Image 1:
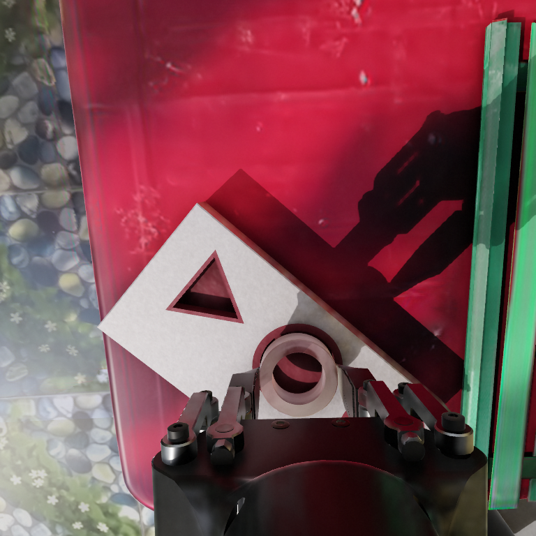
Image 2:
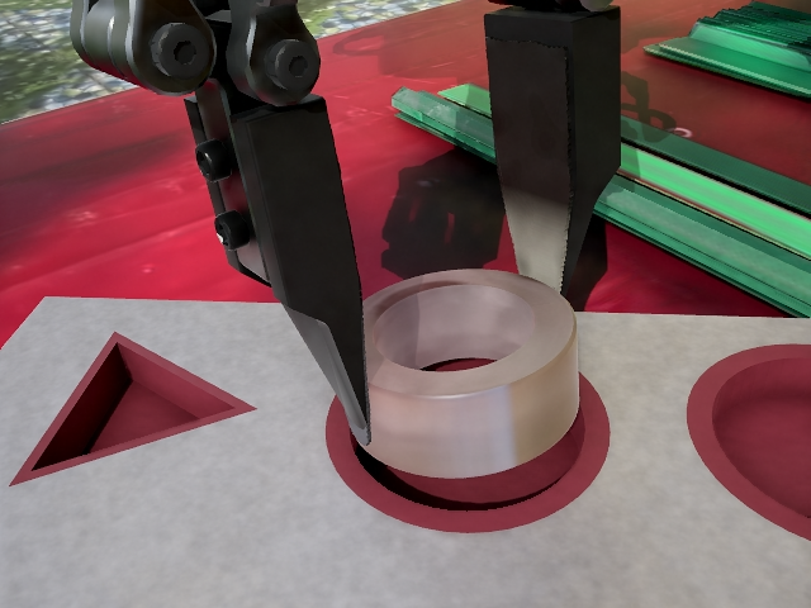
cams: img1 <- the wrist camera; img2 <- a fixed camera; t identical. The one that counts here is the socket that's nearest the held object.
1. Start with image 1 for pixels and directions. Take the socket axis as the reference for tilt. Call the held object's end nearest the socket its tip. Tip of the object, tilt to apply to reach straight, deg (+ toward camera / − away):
7°
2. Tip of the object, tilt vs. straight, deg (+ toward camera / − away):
-7°
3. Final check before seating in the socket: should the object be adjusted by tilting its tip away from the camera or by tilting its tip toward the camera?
It should be adjusted by tilting its tip 7° toward the camera.
